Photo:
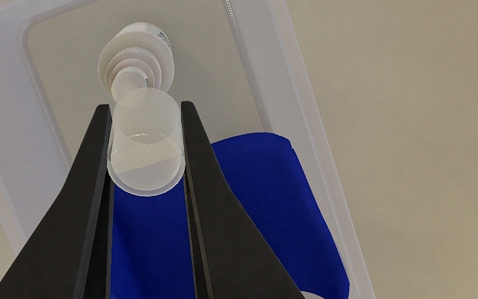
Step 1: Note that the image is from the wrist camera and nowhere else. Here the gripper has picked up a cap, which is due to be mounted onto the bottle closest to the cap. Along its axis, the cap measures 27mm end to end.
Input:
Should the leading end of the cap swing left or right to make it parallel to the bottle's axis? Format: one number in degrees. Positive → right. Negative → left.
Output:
1
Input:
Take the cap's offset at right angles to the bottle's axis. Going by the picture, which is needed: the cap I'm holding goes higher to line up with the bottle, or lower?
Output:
higher
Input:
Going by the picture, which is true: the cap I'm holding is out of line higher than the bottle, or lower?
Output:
lower
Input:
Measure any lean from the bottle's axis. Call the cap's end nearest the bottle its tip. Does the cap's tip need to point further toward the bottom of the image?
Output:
Yes
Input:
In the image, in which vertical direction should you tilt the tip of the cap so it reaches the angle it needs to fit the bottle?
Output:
Down
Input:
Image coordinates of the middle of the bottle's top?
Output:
(129, 90)
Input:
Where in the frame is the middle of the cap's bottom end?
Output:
(147, 117)
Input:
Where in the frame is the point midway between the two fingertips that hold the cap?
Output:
(145, 112)
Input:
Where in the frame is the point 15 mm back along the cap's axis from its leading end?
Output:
(146, 142)
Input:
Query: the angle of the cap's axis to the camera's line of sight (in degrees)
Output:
29
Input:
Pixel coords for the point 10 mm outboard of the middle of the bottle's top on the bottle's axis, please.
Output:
(127, 96)
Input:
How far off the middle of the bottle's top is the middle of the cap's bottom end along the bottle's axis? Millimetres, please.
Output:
Can't tell exactly from nearly end-on: about 22 to 41 mm. A look from the side would help.
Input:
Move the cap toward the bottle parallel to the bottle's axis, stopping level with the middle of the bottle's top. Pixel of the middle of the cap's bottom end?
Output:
(148, 100)
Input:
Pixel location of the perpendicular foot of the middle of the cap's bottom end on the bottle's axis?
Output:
(124, 106)
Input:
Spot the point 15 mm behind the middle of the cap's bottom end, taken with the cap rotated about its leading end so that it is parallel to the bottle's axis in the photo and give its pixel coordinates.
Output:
(145, 130)
